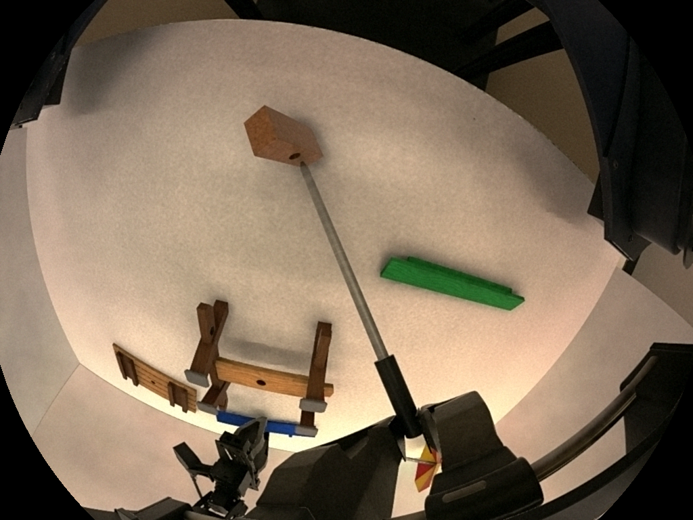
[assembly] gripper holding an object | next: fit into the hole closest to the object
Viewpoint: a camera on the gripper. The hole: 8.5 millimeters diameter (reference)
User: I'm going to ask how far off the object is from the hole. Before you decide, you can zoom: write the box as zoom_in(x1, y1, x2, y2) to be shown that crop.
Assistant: zoom_in(220, 130, 320, 230)
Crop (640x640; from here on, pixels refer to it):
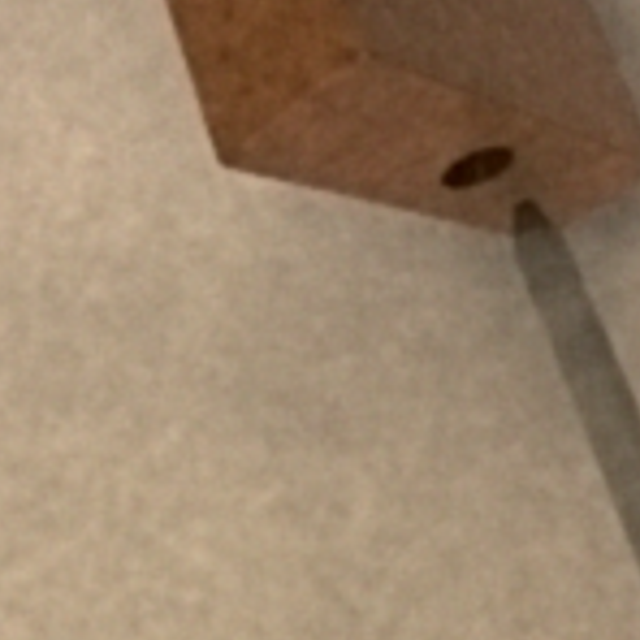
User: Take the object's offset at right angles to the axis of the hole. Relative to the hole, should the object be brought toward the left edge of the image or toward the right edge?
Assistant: It should be brought toward the left edge.
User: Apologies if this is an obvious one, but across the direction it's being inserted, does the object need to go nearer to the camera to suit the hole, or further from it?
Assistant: nearer
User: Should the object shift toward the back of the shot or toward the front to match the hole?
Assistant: Toward the front
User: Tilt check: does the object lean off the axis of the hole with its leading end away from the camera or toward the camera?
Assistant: Away
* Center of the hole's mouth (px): (477, 167)
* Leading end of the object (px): (523, 206)
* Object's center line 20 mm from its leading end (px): (574, 330)
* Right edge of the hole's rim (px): (514, 152)
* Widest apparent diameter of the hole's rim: 80 px
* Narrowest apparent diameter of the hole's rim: 33 px
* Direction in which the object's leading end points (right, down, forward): [-0.37, -0.87, 0.34]
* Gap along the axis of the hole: 2 mm
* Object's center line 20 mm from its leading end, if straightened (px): (586, 360)
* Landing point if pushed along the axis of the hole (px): (516, 190)
